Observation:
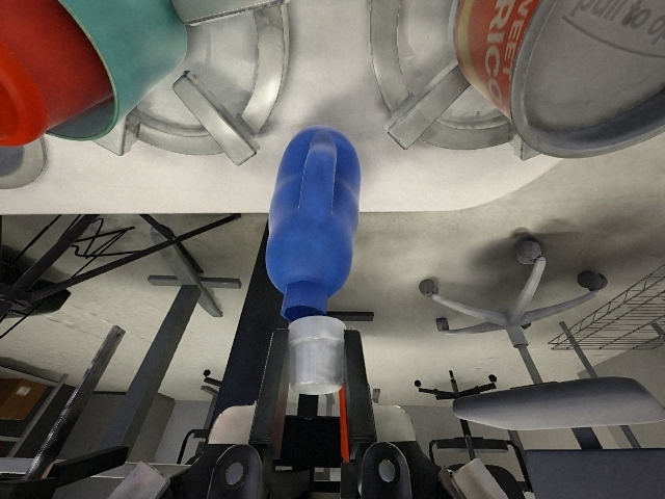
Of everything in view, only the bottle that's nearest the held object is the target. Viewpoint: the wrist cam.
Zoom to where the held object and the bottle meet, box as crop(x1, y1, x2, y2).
crop(270, 290, 390, 410)
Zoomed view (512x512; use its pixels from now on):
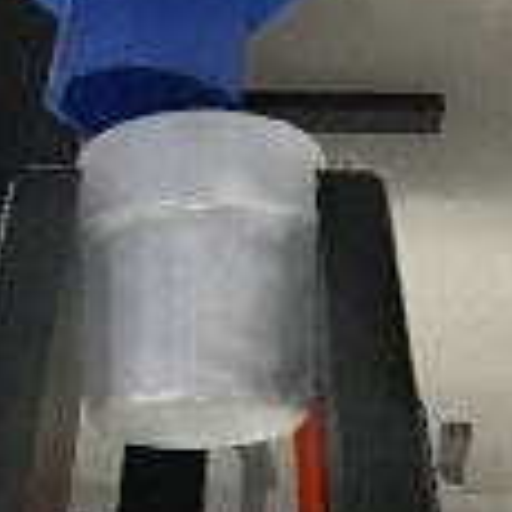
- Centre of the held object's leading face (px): (202, 163)
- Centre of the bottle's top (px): (142, 107)
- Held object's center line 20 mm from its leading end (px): (198, 381)
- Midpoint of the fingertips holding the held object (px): (202, 227)
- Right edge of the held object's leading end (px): (323, 165)
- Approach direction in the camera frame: [0.03, -0.75, 0.66]
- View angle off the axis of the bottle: 64°
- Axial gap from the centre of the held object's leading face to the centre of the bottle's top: 0.003 m
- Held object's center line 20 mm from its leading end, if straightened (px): (186, 381)
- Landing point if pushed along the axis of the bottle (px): (204, 131)
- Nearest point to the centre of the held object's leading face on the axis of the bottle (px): (138, 139)
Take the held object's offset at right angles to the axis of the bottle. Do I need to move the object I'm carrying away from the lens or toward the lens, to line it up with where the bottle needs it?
I need to move it toward the lens.
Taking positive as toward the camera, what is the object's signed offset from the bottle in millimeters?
-4 mm
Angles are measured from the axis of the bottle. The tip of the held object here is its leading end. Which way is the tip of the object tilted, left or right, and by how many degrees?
Left, 3 degrees
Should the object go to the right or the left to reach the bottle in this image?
The left
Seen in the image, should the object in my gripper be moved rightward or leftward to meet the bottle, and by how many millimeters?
Leftward, 6 mm
